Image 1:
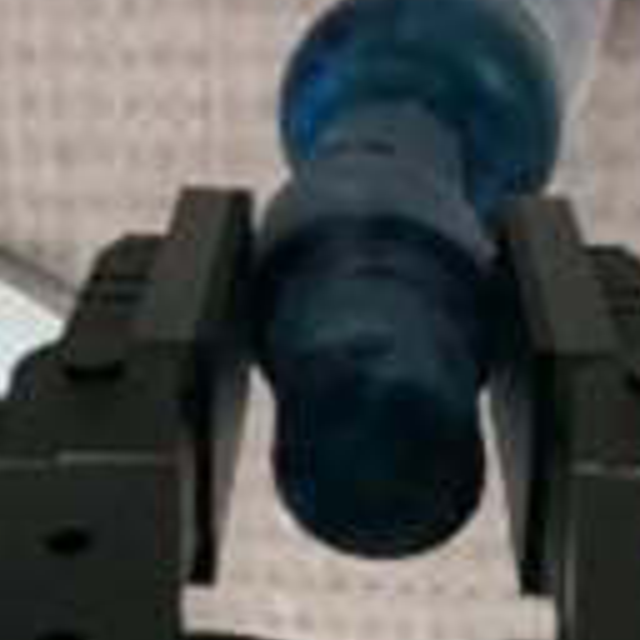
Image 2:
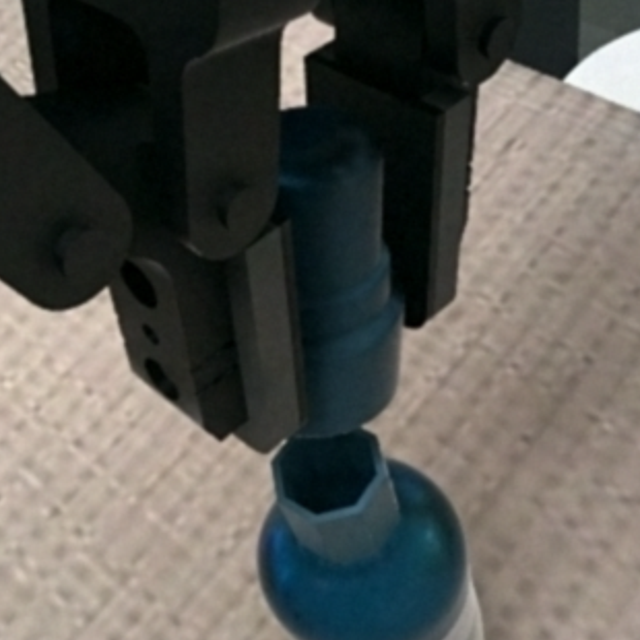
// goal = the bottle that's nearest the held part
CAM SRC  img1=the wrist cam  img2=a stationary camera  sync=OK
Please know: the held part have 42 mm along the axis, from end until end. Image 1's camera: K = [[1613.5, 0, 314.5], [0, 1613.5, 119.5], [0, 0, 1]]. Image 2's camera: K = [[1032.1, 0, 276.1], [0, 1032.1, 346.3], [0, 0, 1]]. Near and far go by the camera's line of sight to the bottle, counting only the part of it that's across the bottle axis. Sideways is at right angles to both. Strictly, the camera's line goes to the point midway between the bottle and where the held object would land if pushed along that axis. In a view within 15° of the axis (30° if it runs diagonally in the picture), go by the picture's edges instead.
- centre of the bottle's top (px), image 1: [360, 216]
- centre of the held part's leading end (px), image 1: [370, 258]
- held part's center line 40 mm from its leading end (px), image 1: [366, 456]
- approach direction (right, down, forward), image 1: [0.25, -0.31, 0.92]
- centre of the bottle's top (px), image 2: [327, 468]
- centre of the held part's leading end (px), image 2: [315, 377]
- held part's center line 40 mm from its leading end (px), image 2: [299, 155]
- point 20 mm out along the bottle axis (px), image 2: [302, 404]
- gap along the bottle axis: 17.7 mm
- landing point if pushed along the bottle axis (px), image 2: [336, 435]
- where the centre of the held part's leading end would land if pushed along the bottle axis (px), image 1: [405, 198]

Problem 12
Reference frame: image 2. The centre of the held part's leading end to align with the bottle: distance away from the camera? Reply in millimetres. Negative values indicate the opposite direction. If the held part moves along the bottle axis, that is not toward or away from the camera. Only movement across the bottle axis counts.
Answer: -5.1

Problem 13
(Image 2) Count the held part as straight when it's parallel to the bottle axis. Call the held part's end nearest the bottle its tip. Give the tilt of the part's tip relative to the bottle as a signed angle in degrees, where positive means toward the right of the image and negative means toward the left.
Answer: -10.5°

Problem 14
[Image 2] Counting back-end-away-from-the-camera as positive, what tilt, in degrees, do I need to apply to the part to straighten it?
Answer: -6.6 degrees

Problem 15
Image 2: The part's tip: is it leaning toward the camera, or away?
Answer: toward

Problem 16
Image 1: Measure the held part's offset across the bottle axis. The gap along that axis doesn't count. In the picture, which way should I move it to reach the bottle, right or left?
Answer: left

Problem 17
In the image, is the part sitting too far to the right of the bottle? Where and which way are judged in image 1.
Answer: Yes
